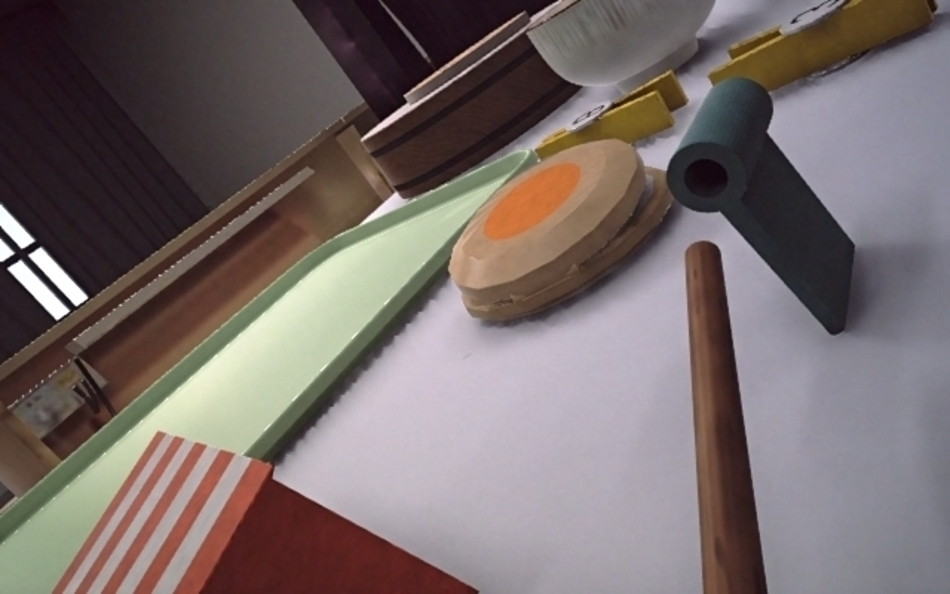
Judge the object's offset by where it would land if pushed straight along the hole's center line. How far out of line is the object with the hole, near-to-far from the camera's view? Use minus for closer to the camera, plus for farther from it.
-5.2 mm
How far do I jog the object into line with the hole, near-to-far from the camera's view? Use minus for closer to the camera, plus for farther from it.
+5.2 mm
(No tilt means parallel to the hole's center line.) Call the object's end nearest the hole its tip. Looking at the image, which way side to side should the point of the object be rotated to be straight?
Right
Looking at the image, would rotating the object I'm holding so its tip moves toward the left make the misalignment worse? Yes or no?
Yes
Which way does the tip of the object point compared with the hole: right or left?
Left
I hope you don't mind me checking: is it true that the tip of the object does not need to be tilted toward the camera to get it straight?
No
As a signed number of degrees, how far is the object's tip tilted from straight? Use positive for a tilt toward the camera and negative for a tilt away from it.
-3°
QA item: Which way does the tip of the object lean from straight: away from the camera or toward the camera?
The tip leans 3° away from the camera.
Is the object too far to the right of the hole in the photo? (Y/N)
Y
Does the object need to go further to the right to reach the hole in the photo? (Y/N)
N
